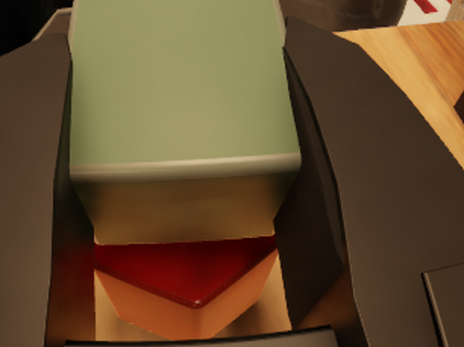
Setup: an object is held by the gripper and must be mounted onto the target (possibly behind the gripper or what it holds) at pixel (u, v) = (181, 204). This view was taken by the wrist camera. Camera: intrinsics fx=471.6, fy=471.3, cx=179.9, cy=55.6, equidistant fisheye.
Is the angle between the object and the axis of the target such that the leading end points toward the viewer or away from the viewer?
away
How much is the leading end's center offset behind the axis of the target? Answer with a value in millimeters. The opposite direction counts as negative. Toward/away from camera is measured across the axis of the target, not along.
0.3
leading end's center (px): [181, 163]
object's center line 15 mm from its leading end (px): [178, 120]
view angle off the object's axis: 25 degrees
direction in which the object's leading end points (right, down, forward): [0.03, 0.62, 0.78]
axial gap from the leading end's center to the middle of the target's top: 13.6 mm
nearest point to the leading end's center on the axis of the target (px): [178, 165]
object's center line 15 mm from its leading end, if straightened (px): [177, 106]
